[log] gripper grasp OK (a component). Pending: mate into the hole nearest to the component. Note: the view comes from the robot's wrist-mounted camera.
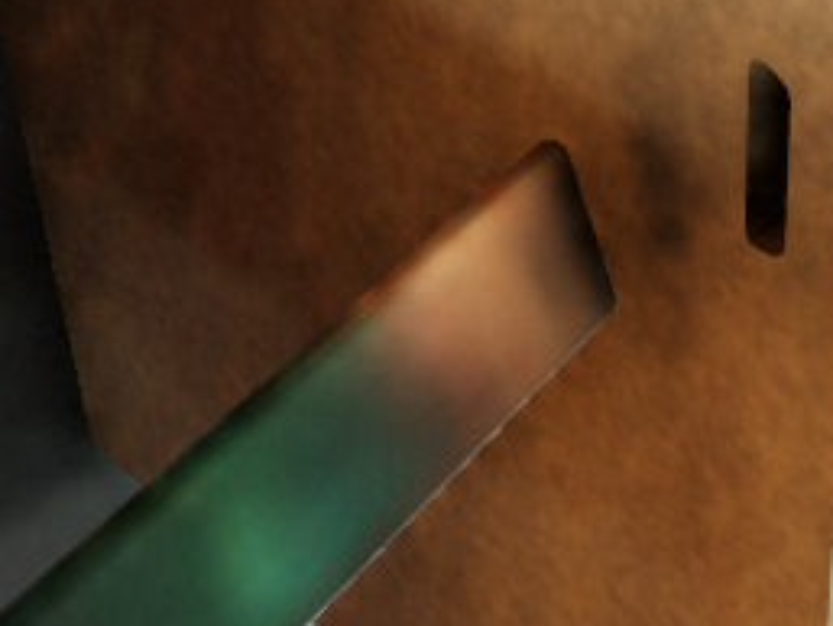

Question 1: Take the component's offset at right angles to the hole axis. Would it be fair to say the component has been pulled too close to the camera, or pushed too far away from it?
pushed
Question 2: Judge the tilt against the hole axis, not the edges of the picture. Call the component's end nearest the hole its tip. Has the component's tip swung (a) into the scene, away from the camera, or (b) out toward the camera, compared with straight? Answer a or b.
a
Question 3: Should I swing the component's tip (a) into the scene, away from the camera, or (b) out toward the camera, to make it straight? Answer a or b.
b
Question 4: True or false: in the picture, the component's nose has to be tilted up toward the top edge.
False
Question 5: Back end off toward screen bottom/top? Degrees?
Toward screen bottom, 9°
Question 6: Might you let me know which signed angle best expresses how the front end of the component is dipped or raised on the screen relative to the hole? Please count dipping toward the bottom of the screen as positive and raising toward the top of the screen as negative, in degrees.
-9°
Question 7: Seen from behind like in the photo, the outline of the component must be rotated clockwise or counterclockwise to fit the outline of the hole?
clockwise
